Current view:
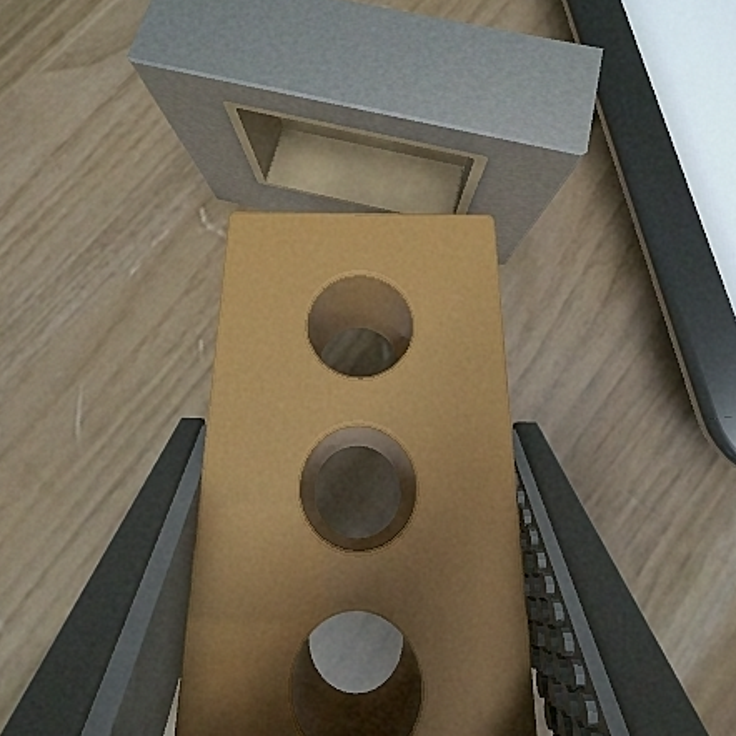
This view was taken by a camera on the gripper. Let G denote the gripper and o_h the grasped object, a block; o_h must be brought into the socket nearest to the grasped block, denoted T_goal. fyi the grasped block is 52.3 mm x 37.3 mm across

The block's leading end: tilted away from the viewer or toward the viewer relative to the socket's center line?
away
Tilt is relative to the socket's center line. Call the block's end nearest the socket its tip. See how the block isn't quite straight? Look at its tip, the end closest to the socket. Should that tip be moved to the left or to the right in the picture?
Right
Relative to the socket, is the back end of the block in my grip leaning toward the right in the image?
Yes
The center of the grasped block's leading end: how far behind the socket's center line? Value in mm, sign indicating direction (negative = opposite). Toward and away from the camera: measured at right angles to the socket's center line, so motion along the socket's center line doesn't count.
-15
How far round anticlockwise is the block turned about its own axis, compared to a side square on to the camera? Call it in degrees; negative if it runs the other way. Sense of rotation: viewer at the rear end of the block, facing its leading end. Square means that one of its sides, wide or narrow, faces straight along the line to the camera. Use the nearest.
0
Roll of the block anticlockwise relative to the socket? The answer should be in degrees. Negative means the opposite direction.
-1
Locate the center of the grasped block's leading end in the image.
(360, 248)
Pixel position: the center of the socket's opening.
(355, 172)
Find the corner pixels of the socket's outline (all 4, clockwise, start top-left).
(235, 107), (475, 158), (451, 224), (265, 182)
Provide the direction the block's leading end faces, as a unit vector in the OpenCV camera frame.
[0.02, -0.92, 0.38]
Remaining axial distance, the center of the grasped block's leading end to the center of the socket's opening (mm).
25 mm
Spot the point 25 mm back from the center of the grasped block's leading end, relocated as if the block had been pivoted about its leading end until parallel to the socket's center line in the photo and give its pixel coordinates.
(331, 356)
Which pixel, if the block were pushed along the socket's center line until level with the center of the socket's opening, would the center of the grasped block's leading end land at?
(386, 152)
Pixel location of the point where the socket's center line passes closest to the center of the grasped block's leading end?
(330, 259)
